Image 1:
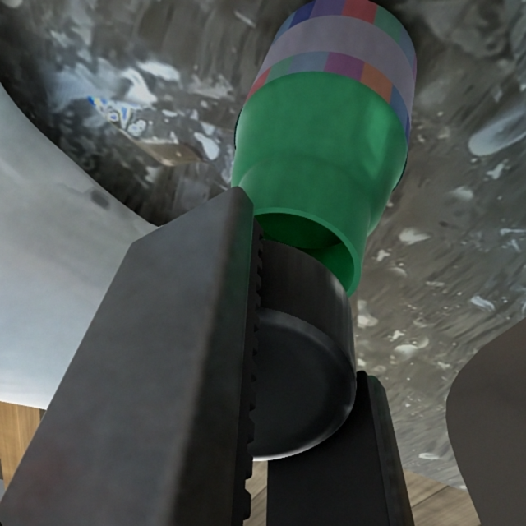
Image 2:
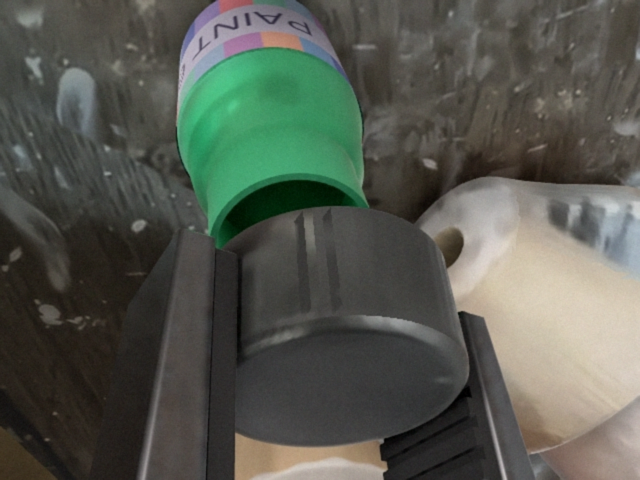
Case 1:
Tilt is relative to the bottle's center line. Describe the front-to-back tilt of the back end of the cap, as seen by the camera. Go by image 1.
Leaning toward the camera
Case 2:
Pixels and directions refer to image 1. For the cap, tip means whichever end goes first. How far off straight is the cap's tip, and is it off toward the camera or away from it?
10°, away from the camera
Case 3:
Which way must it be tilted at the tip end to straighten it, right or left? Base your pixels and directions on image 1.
right
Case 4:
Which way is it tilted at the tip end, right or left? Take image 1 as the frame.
left
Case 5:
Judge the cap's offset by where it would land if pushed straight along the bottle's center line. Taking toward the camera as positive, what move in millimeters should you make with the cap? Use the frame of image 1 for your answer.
1.5 mm
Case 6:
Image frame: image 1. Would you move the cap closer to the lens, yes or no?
Yes
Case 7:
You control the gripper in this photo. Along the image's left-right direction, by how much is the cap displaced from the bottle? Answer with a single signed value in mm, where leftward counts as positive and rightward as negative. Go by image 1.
+3.5 mm
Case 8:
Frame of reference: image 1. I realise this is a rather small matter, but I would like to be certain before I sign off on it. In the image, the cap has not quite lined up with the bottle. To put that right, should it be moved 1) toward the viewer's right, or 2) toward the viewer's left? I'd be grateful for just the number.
1
